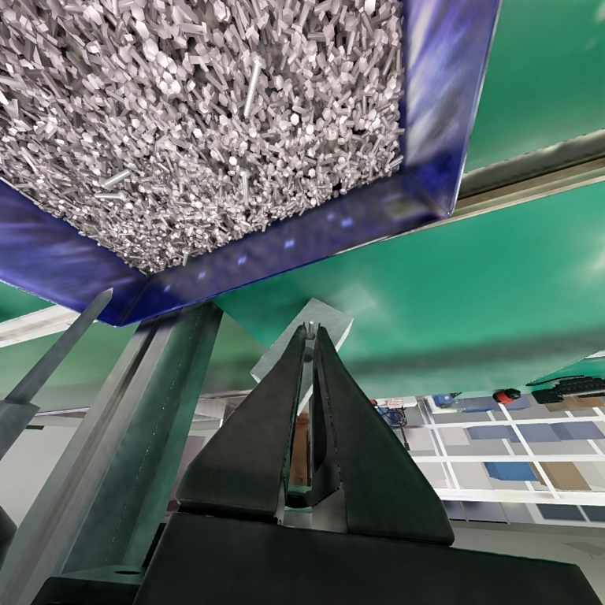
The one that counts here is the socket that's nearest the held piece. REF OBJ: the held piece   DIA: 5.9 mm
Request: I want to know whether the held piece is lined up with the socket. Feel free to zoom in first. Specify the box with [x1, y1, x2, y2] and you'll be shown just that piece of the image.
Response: [250, 300, 350, 400]
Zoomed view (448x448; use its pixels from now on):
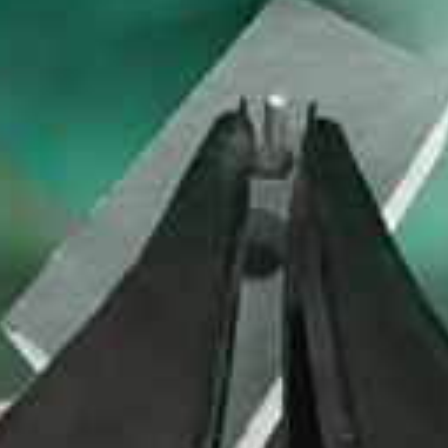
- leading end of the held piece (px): (271, 168)
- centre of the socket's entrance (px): (254, 244)
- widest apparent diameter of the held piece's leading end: 44 px
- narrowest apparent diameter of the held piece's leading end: 40 px
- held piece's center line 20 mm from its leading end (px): (276, 90)
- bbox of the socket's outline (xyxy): [222, 213, 287, 276]
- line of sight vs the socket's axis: 22 deg
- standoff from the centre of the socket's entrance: 22.0 mm
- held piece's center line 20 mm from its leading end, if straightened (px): (273, 88)
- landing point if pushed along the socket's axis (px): (270, 233)
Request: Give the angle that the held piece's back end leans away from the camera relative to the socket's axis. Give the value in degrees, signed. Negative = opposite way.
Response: 0
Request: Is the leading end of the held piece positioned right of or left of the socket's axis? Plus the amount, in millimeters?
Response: right, 2.4 mm
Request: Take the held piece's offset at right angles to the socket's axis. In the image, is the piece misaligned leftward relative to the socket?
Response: No
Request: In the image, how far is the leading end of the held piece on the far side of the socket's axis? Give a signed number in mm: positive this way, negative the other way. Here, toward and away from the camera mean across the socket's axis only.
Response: +1.7
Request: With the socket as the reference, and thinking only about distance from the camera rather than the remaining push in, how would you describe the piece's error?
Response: Further from the camera than the target
